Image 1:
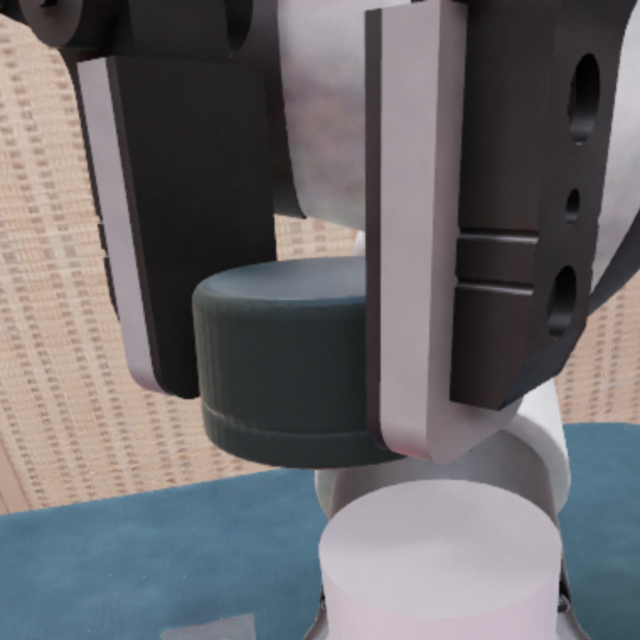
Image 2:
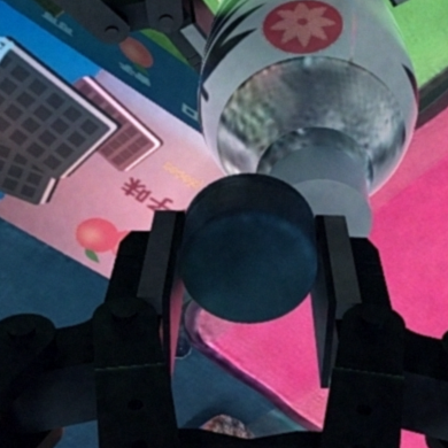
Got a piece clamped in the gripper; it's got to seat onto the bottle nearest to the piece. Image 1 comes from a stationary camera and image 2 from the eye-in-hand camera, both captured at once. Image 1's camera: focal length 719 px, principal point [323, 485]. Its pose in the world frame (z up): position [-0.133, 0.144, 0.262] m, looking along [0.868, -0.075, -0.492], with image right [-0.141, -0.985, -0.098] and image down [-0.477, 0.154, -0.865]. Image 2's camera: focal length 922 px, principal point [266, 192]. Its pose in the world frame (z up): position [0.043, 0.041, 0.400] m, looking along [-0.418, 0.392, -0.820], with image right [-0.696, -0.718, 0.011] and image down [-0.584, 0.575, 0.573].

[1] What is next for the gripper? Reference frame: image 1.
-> Tilt the piece's tail end 3° to the left and 4° nearer to the camera, pivoting on its leading end. Move the piece 11.5 mm to the right and 14.0 mm nearer to the camera. Then slide it straight on.
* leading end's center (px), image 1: [332, 419]
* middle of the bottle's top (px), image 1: [436, 538]
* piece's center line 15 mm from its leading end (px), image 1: [326, 297]
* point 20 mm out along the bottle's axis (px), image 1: [432, 371]
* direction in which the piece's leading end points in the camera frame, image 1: [0.05, 0.90, 0.43]
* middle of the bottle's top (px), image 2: [318, 223]
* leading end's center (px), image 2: [249, 230]
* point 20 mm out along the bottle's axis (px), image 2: [323, 275]
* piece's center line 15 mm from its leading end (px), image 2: [248, 265]
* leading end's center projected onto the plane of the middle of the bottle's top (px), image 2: [249, 207]
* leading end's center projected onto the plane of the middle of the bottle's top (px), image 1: [338, 483]
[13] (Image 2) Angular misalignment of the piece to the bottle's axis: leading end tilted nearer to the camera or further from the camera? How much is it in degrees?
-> further, 5°
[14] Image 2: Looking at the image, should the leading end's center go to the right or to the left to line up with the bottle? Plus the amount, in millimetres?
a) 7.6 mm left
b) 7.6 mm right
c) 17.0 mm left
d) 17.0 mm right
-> d
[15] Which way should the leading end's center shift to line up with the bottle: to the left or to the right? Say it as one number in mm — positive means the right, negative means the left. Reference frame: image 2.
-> 17.0
